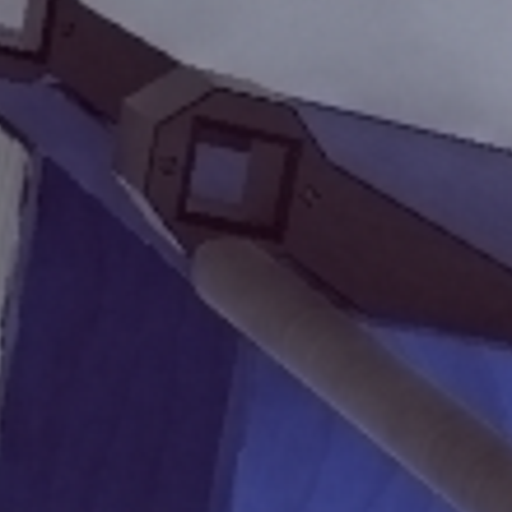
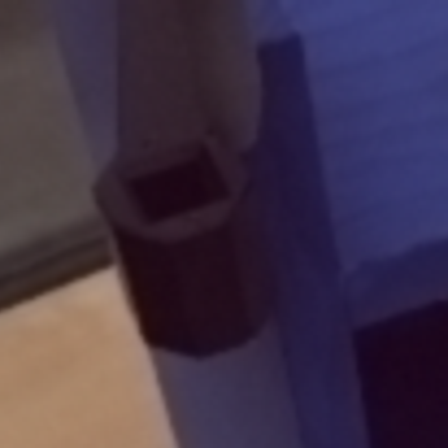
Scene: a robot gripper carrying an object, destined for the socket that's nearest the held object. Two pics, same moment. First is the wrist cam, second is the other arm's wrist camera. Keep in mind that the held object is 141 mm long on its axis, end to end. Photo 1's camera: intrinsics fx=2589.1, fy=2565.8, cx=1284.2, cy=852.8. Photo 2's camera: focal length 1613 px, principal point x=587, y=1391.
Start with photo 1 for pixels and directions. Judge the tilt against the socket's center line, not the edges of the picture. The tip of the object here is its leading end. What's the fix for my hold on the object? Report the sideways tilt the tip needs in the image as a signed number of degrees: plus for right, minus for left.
5.3°
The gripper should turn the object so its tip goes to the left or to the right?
So the tip goes to the right.
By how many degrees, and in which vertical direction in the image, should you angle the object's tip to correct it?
5.4° down
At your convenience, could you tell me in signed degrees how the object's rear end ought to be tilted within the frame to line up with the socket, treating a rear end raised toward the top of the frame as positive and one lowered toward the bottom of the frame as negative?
+5.4°
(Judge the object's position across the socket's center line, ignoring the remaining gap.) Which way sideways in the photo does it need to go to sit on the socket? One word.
right
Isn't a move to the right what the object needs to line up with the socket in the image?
Yes
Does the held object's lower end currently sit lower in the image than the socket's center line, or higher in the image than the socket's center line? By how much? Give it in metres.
0.005 m lower
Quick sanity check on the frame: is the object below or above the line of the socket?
Below
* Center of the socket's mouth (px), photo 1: x=238, y=181
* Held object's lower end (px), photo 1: x=212, y=259
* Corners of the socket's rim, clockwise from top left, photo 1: x=199, y=123, x=295, y=146, x=277, y=237, x=181, y=215
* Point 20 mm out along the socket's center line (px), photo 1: x=307, y=230
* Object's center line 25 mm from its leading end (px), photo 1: x=333, y=355
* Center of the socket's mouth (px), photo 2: x=173, y=181
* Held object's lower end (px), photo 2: x=237, y=143
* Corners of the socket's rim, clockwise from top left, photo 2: x=120, y=167, x=198, y=143, x=225, y=195, x=146, y=220
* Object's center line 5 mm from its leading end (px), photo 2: x=225, y=79
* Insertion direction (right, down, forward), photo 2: [0.02, 0.32, 0.95]
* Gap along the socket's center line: 0.002 m
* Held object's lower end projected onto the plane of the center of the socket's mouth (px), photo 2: x=243, y=171
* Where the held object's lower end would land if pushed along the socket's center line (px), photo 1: x=205, y=253
